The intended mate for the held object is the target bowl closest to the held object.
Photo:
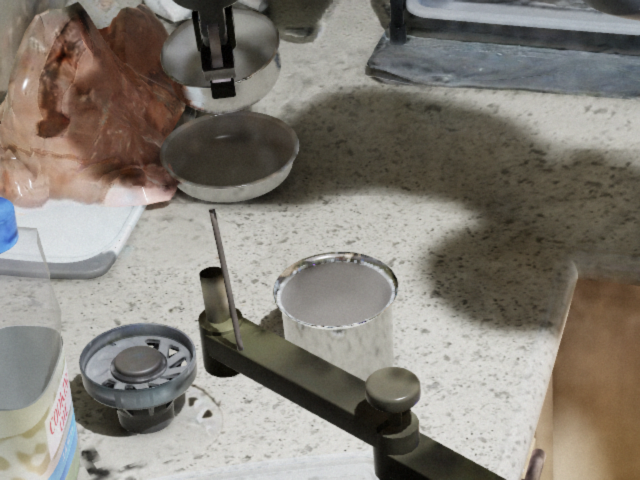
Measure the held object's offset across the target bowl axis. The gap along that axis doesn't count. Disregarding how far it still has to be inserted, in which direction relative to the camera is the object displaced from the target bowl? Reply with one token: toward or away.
toward

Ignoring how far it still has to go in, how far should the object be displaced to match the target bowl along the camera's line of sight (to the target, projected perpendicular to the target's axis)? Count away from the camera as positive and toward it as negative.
+18.2 mm

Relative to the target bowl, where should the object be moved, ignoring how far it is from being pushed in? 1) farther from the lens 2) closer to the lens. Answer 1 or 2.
1

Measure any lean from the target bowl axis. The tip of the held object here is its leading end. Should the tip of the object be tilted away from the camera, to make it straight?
No

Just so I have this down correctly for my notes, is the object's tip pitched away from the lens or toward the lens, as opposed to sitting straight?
Away

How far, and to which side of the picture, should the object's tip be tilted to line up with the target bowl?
7° to the left

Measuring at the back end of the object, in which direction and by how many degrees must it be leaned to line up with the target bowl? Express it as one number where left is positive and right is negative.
-7°

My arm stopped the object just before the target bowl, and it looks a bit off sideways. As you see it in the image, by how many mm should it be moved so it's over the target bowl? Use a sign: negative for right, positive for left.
+6.3 mm

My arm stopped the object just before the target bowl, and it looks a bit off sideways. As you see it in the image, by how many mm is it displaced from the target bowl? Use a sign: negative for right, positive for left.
-6.3 mm
